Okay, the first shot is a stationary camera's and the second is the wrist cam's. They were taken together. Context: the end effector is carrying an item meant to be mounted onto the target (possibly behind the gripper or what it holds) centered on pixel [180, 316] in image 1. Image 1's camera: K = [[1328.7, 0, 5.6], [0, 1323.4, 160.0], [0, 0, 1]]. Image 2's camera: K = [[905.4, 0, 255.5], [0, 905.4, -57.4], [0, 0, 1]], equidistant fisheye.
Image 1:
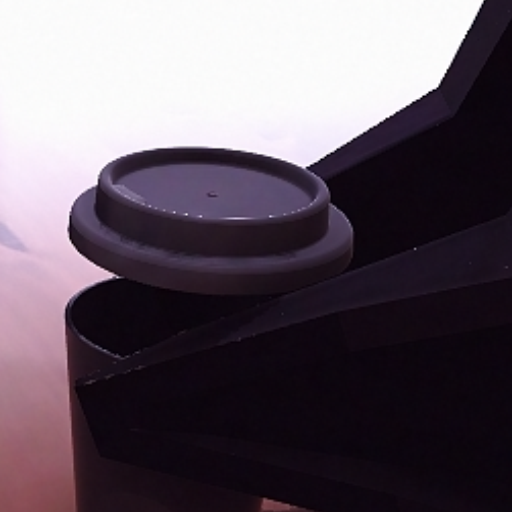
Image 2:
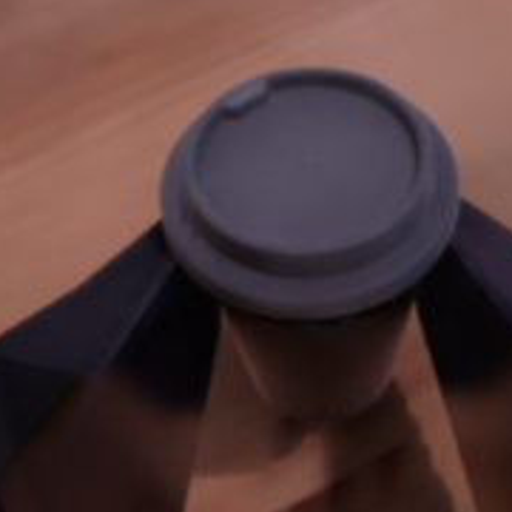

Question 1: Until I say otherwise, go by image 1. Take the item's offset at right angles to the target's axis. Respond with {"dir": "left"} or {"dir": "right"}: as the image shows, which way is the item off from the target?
{"dir": "right"}
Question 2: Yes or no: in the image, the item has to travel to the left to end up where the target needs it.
Yes
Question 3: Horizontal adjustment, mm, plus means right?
-3.1 mm
